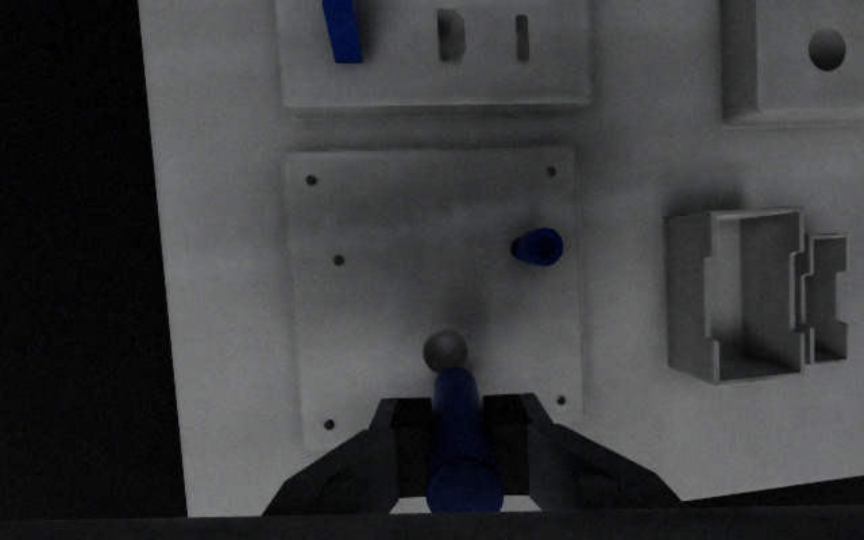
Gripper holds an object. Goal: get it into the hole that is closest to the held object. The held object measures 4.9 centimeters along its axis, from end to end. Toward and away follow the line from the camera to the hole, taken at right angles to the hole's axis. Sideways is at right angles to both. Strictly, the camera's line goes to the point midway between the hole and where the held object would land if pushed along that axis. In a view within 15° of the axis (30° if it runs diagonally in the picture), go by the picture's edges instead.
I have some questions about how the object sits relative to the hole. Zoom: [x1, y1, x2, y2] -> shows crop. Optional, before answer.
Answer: [360, 300, 600, 540]
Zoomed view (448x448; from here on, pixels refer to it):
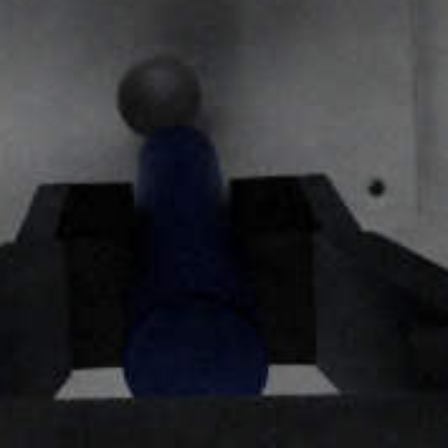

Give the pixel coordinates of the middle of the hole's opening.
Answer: (159, 97)

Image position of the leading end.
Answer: (177, 163)

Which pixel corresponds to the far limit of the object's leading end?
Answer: (192, 199)

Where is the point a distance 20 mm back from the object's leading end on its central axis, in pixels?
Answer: (182, 218)

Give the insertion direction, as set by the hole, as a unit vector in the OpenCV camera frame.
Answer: [-0.09, -0.03, 1.00]

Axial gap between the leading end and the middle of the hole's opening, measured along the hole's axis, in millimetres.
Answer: 3.8 mm

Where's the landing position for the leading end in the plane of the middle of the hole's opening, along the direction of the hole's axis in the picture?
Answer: (174, 155)

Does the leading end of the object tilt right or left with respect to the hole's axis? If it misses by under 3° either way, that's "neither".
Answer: right

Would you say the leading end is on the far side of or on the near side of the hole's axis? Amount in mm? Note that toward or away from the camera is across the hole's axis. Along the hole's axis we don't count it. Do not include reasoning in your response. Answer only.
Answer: far side, 12.4 mm

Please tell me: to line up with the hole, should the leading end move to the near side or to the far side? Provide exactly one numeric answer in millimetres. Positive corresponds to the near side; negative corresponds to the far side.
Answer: 12.4

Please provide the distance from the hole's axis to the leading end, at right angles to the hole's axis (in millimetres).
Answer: 12.5 mm
